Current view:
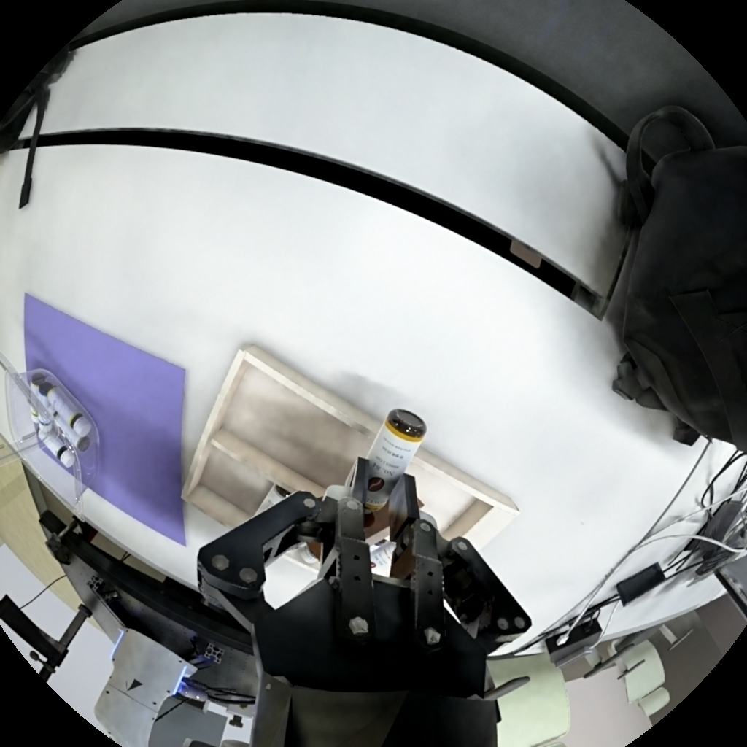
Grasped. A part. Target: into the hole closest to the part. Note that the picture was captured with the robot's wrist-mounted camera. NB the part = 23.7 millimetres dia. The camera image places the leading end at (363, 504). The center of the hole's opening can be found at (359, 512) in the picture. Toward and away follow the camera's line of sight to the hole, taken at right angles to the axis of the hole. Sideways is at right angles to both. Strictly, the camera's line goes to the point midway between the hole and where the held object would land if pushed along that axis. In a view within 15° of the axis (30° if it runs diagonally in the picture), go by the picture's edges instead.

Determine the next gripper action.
Swing the part's back end 10° to the right and 6° further from the camera, pivoting on its leading end. Move the part 1.9 mm to the right and 2.1 mm further from the camera. Then guide it straight in.
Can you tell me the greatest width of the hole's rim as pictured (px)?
36 px
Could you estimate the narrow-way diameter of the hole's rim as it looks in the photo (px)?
21 px
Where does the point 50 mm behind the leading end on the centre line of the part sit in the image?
(395, 445)
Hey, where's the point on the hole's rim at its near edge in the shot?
(351, 520)
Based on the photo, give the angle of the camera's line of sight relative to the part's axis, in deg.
49°
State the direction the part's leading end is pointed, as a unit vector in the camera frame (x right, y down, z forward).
[-0.38, 0.87, 0.31]
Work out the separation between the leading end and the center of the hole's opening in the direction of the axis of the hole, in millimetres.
8.4 mm
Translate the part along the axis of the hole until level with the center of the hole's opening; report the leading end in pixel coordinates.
(356, 511)
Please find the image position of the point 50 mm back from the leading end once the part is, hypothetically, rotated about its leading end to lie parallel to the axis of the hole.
(410, 451)
